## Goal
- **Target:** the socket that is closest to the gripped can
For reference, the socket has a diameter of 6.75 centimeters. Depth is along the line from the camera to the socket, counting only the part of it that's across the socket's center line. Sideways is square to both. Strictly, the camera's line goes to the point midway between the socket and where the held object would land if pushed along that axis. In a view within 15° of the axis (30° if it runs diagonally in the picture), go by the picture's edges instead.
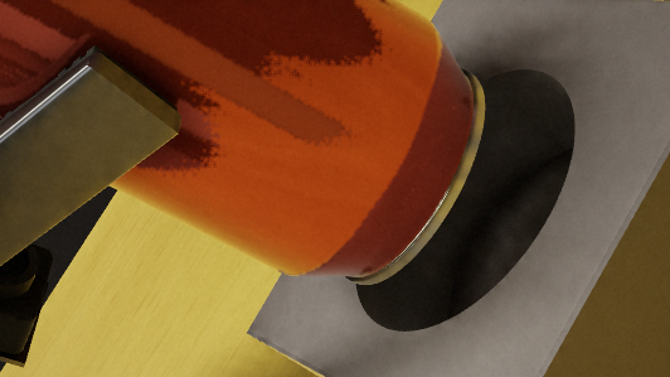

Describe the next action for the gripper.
Tilt the gripped can's tail end 6° toward the top of the picture and 6° nearer to the camera, pivoting on its leading end. Move the gripped can 0.3 cm toward the top of the picture and 0.5 cm nearer to the camera. Then slide it straight in.
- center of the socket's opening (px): (458, 197)
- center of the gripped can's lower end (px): (411, 178)
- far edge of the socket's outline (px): (399, 155)
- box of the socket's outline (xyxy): [355, 69, 574, 331]
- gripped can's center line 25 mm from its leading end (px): (319, 126)
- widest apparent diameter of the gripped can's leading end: 239 px
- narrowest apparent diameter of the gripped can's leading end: 94 px
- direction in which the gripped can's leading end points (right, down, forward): [0.82, 0.44, 0.37]
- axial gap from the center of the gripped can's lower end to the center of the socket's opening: 1.0 cm
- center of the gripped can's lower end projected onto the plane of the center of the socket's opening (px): (442, 200)
